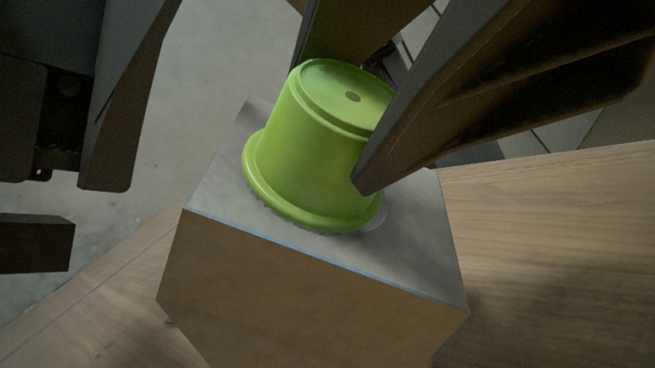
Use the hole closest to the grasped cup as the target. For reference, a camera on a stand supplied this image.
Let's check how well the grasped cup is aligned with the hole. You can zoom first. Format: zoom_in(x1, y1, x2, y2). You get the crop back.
zoom_in(140, 90, 400, 350)
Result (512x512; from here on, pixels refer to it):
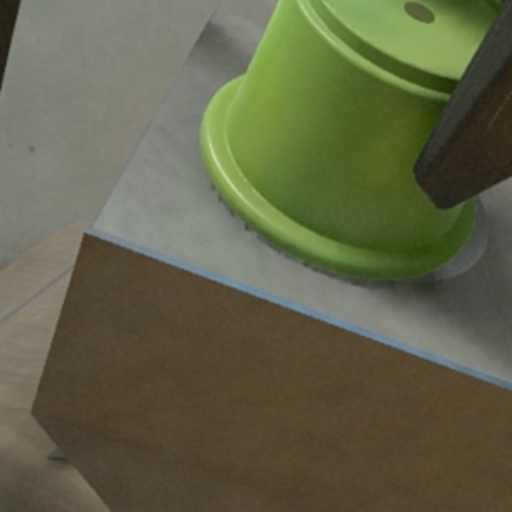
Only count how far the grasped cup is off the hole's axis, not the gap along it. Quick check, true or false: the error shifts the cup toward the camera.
True
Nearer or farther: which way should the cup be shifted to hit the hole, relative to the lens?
Farther
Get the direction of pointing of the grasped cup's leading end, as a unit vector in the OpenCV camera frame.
[-0.37, 0.70, 0.61]
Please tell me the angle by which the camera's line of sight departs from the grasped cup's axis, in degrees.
52
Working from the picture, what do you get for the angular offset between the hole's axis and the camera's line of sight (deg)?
58
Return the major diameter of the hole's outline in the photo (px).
292
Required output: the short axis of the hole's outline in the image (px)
156
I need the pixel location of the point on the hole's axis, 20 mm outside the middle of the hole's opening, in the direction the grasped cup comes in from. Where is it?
(403, 87)
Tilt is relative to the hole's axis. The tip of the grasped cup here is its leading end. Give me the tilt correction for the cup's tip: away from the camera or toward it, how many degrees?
Toward the camera, 5°
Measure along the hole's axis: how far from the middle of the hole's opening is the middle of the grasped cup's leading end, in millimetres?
2.3 mm
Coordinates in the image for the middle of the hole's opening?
(358, 176)
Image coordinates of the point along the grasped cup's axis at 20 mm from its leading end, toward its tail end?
(384, 82)
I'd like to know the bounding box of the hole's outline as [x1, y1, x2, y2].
[218, 89, 488, 282]
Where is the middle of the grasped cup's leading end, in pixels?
(340, 169)
